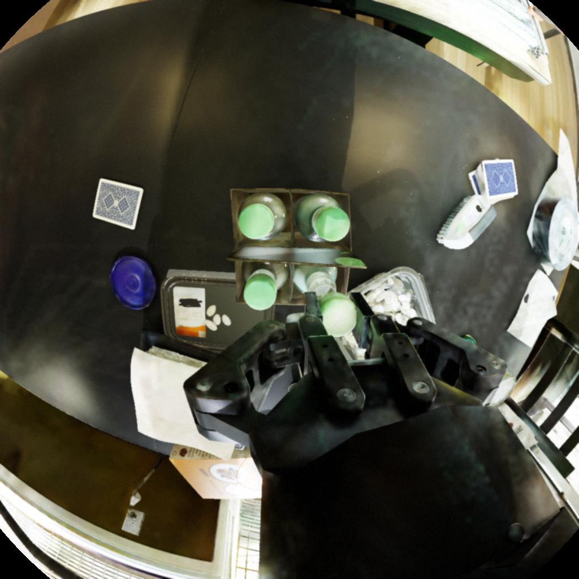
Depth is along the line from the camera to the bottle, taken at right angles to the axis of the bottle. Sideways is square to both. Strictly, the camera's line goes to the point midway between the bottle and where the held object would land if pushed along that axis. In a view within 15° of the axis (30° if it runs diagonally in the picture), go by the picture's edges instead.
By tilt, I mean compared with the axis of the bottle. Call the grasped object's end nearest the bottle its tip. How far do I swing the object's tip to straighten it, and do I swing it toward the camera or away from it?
10°, toward the camera
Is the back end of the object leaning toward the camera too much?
Yes
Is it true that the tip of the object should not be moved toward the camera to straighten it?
No
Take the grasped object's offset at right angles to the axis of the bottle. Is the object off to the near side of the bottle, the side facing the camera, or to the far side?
near
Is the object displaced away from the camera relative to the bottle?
No
